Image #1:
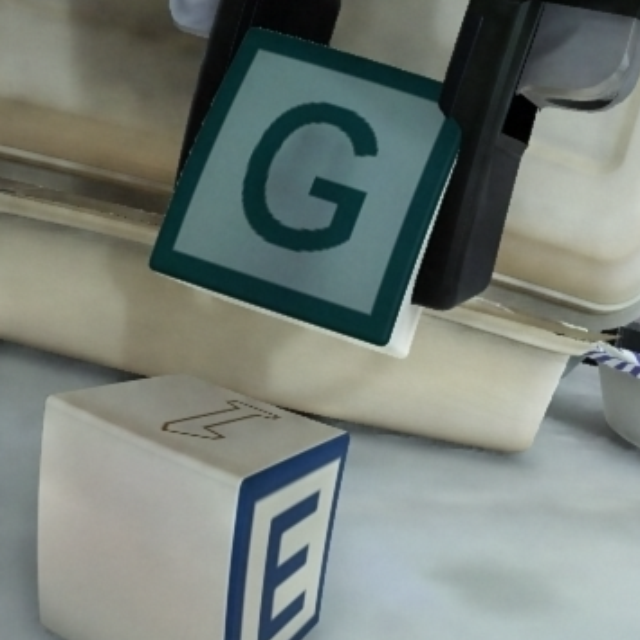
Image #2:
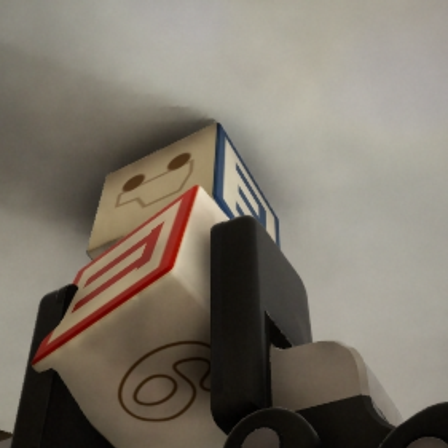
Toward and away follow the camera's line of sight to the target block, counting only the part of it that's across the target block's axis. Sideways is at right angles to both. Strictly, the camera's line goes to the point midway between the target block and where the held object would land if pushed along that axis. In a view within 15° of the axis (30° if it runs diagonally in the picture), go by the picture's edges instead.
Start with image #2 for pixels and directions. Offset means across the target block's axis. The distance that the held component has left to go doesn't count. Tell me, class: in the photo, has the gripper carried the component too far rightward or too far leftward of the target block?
It has carried it too far rightward.
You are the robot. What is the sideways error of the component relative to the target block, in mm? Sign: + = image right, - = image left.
+1 mm
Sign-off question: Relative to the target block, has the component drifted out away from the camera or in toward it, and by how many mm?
In toward the camera, 9 mm
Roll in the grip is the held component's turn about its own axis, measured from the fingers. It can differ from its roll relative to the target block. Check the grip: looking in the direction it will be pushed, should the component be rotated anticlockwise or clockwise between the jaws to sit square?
It should be rotated clockwise between the jaws.
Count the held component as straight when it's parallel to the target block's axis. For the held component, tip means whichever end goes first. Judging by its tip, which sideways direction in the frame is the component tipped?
Right
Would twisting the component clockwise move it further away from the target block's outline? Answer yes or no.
No
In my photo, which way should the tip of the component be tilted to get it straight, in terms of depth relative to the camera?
Toward the camera
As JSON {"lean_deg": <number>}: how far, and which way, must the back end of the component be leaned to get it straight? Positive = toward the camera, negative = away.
{"lean_deg": -8}
